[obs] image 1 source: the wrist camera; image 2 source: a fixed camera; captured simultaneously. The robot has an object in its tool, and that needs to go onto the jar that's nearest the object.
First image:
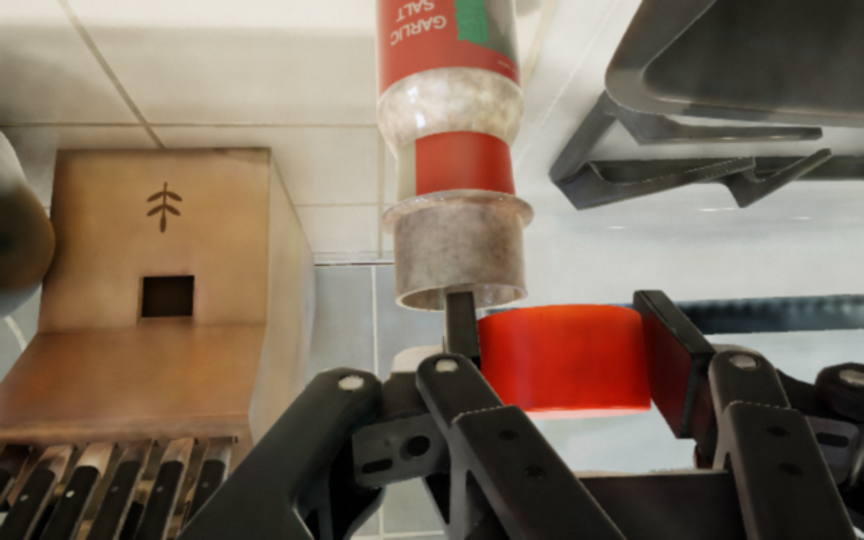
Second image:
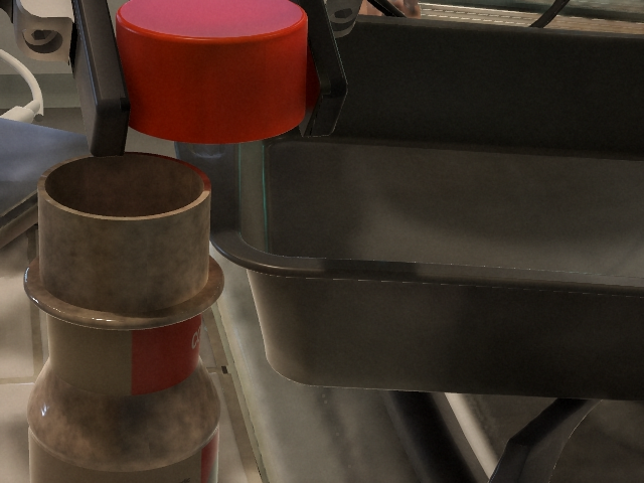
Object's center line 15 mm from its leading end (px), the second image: (212, 48)
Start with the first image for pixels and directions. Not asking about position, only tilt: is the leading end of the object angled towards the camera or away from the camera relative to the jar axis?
Away
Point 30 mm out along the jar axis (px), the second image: (125, 52)
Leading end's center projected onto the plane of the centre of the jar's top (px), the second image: (210, 153)
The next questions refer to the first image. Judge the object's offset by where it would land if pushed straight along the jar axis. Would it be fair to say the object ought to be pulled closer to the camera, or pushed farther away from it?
pushed
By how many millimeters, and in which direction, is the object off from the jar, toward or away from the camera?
11.3 mm toward the camera
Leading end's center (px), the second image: (212, 111)
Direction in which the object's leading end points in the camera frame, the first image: [-0.03, -0.96, 0.27]
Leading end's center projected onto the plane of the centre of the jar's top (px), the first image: (550, 283)
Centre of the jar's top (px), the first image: (461, 298)
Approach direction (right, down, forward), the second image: [-0.06, 0.90, 0.43]
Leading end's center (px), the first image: (554, 321)
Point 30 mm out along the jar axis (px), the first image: (468, 406)
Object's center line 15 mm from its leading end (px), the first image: (559, 380)
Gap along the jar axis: 10.1 mm
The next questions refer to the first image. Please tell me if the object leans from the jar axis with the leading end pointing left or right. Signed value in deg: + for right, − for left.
+1
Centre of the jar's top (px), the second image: (125, 184)
